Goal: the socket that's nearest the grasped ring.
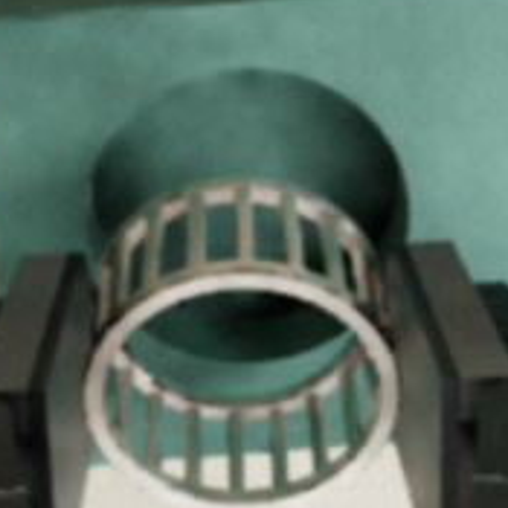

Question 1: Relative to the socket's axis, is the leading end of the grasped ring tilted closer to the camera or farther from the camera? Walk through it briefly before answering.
Leading end at (237, 298)
10 mm back along its center line: (239, 353)
If it were straight, that would be at (239, 341)
The difference has a component of 11.6 px farther from the camera
At about 8.03 px/mm, that's 11.6 / 8.03 = 1.4 mm
Its tail end leans asin(1.4 / 10) = 8° that way, so its leading end points closer to the camera
Final answer: Closer
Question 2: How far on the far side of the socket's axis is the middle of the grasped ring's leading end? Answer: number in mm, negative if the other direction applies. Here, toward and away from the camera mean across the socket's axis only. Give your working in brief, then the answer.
Leading end at (237, 298), socket at (247, 221)
Gap along the axis ≈ 7.3 mm
Pushed straight in, it lands at (236, 268)
Its miss has a component of 46.5 px farther from the camera
Scale that way ≈ 7.57 px/mm
Offset = 46.5 / 7.57 = 6.1 mm
Final answer: 6.1
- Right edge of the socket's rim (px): (409, 212)
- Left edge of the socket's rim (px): (85, 231)
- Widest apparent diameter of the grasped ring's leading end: 290 px
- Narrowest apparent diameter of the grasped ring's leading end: 233 px
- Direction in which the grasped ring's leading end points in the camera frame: [0.00, -0.51, 0.86]
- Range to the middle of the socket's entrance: 16.8 cm
